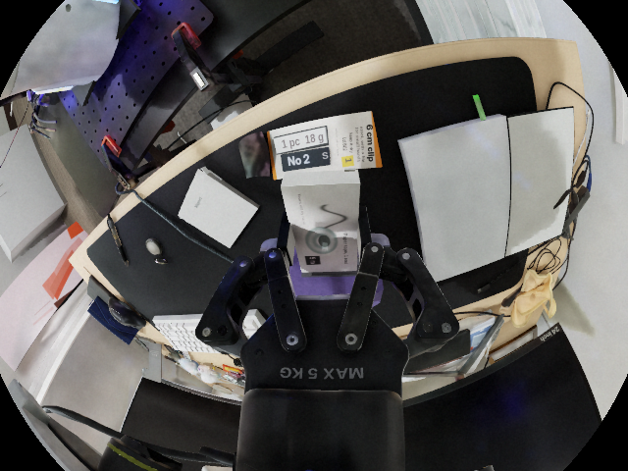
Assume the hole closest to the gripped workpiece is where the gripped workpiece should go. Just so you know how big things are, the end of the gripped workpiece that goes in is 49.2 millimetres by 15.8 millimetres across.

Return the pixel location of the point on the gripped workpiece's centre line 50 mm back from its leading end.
(325, 225)

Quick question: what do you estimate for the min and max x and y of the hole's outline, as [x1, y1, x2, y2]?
[307, 258, 362, 275]

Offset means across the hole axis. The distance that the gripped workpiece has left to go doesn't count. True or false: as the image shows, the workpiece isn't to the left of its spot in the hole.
False

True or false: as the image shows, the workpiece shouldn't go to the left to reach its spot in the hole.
True

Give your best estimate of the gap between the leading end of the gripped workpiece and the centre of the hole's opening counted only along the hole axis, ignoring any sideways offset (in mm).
7.1 mm

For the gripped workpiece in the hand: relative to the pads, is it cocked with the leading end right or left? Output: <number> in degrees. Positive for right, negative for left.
-1

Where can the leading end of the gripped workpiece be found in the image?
(329, 264)

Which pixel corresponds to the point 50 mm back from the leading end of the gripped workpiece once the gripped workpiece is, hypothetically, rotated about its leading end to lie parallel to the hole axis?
(324, 226)

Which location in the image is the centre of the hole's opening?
(334, 267)

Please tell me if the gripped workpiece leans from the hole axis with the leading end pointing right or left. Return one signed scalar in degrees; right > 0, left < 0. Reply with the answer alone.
-1

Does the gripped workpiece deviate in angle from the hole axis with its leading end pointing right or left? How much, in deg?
Left, 1°

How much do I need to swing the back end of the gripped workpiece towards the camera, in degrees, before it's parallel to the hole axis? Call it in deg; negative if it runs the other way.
1

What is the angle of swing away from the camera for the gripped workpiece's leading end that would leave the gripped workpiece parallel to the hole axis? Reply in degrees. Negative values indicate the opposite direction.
1

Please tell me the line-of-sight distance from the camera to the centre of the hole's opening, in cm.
22.1 cm

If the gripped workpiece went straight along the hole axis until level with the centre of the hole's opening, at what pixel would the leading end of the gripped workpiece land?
(329, 269)

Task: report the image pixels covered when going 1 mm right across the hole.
1.1

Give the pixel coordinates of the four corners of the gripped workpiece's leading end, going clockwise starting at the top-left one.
(302, 258), (355, 256), (356, 271), (301, 272)

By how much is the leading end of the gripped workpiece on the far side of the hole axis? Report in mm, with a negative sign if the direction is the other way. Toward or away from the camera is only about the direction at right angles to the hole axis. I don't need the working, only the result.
-1.6

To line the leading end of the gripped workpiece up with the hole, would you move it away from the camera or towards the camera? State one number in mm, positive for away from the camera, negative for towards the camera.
1.6

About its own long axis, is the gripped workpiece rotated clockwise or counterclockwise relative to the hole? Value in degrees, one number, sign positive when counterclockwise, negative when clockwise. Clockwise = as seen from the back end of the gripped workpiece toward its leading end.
1
